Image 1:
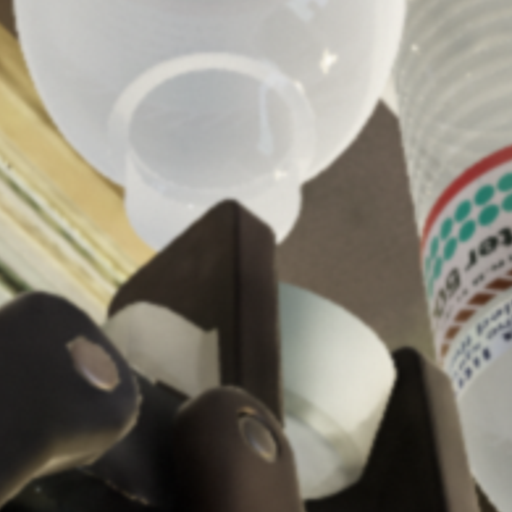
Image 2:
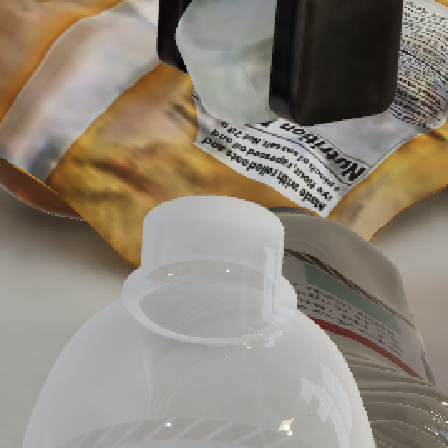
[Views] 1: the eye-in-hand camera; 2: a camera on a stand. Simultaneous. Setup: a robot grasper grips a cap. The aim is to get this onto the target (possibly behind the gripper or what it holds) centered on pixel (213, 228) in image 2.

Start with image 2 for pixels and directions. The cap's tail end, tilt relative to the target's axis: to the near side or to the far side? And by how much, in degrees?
10° to the near side
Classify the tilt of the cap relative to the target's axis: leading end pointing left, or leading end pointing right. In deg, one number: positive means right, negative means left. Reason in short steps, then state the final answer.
Leading end at (277, 72)
10 mm back along its center line: (257, 25)
If it were straight, that would be at (281, 18)
The difference has a component of 23.6 px left
At about 6.06 px/mm, that's 23.6 / 6.06 = 3.9 mm
Its tail end leans asin(3.9 / 10) = 23° that way, so its leading end points right
Answer: 23
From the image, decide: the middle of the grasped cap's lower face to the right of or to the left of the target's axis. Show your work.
Leading end at (277, 72), target at (213, 228)
Gap along the axis ≈ 29.2 mm
Pushed straight on, it lands at (266, 226)
Its miss has a component of 53.0 px right
Scale that way ≈ 5.91 px/mm
Offset = 53.0 / 5.91 = 9.0 mm
Answer: Right
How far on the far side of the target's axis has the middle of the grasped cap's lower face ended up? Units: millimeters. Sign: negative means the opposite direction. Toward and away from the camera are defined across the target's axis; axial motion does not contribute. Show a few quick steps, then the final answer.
Image 2: leading end at (277, 72), target at (213, 228)
Image 1: leading end at (287, 345), target at (212, 203)
Let g be the gap along the axis, d the offset away from image 2's camera, and s the offset to the right in image 2
s ≈ 9.0 mm
In image 2 it looks 26.6 mm out along the axis: 0.88 g + 0.47 d = 26.6
In image 1 it looks 17.3 mm out along the axis: 0.67 g - 0.74 d - 0.08 s = 17.3
Solving: g = 29.1 mm, d = 2.0 mm
Answer: 2.0
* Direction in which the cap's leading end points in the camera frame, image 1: [0.35, -0.77, 0.53]
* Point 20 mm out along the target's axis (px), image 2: (220, 122)
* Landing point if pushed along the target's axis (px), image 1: (276, 186)
